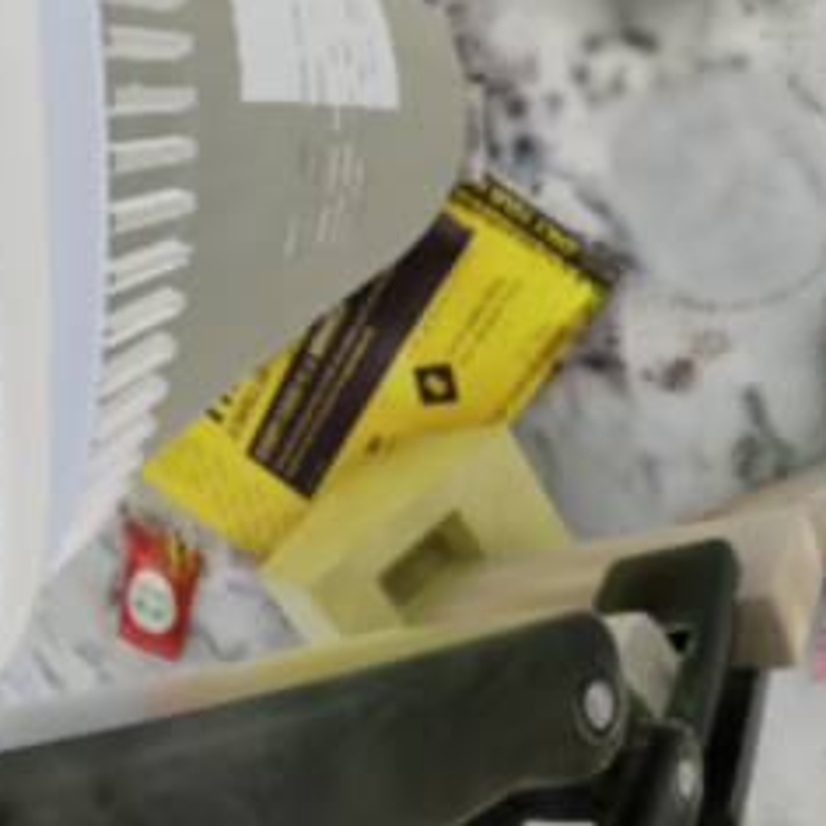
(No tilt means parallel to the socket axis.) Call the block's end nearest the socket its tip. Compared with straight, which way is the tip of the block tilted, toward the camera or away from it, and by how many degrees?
Toward the camera, 10°

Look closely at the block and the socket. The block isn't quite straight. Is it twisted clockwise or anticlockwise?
clockwise

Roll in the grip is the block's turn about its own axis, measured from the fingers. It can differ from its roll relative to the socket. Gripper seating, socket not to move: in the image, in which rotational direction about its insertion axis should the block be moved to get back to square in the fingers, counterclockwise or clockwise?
Counterclockwise

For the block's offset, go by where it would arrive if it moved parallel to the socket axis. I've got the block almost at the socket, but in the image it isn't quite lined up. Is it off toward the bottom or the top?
bottom

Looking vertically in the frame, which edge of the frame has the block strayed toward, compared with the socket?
The bottom edge

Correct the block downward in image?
No

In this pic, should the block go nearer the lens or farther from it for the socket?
Nearer

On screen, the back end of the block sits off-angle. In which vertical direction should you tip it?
Down
